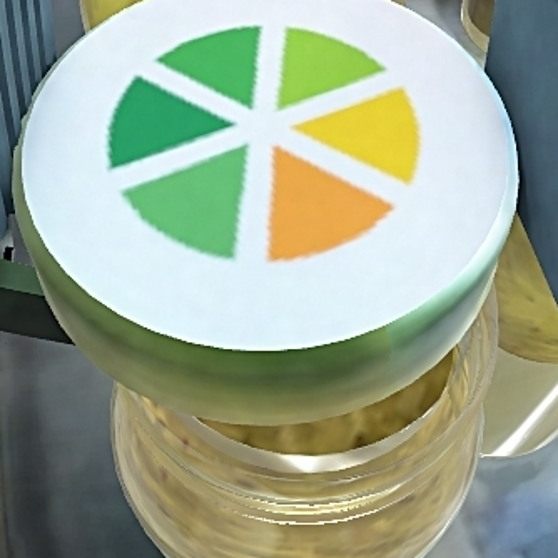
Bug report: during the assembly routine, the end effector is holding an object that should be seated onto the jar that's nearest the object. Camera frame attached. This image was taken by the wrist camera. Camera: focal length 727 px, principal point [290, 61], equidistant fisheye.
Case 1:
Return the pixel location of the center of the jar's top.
[307, 290]
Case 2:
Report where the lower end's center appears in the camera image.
[265, 201]
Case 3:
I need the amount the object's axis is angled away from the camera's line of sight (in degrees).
36
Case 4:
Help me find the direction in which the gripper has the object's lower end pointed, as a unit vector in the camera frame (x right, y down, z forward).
[-0.01, 0.73, 0.68]
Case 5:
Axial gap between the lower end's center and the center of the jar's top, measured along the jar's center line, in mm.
6.8 mm
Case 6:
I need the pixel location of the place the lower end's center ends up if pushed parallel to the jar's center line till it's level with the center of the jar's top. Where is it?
[265, 235]
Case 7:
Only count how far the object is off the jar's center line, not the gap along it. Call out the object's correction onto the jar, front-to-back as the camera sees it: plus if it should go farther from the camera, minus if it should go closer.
-7.3 mm
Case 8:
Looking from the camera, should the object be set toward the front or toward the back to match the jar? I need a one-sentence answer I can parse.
It should be set toward the front.
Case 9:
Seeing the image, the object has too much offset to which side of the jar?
The left
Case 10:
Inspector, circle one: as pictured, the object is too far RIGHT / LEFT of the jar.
Left
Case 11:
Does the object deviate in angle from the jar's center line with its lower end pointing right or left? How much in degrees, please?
1 deg right
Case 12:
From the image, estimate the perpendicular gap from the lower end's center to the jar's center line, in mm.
8.9
